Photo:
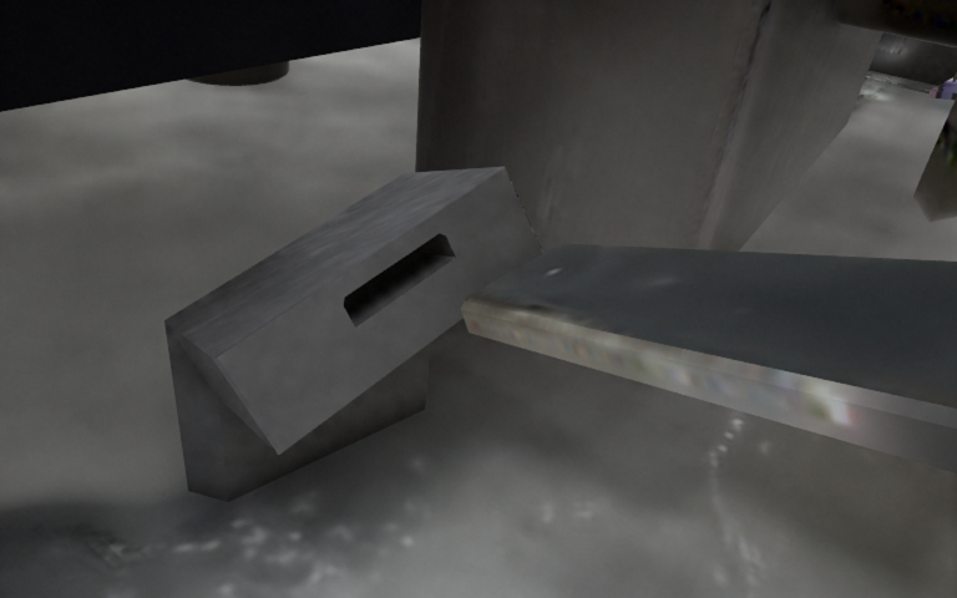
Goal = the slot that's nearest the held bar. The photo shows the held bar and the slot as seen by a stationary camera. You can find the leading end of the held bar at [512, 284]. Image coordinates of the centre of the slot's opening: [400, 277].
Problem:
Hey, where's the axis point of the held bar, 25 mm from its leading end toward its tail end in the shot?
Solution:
[621, 300]
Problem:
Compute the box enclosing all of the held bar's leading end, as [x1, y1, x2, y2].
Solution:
[453, 242, 567, 330]
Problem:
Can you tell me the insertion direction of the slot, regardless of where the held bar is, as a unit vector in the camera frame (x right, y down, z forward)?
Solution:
[-0.53, -0.11, 0.84]
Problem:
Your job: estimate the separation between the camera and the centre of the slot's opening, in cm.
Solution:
14.1 cm
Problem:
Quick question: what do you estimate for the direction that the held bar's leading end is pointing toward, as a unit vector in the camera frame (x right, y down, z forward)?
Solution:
[-0.54, -0.10, 0.84]
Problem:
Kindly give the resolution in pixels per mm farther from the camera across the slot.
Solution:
4.7
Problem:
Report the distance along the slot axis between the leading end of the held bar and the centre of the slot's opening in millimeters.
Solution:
28.7 mm
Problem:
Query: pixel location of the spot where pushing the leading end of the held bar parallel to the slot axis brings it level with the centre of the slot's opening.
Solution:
[428, 270]
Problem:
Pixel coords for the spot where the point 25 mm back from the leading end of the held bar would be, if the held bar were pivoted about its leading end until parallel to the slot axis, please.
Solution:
[620, 303]
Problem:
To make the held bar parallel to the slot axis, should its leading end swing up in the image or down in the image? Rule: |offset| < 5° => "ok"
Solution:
ok
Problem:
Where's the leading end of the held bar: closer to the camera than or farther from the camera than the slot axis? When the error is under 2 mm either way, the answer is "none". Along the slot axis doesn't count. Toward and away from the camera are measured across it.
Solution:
farther
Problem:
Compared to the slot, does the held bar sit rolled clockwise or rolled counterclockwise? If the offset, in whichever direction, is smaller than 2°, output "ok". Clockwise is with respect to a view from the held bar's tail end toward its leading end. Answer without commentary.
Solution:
clockwise
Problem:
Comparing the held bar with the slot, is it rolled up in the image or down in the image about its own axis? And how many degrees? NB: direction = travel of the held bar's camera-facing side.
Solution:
6.6° up
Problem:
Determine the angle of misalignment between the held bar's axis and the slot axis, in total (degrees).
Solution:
1.1
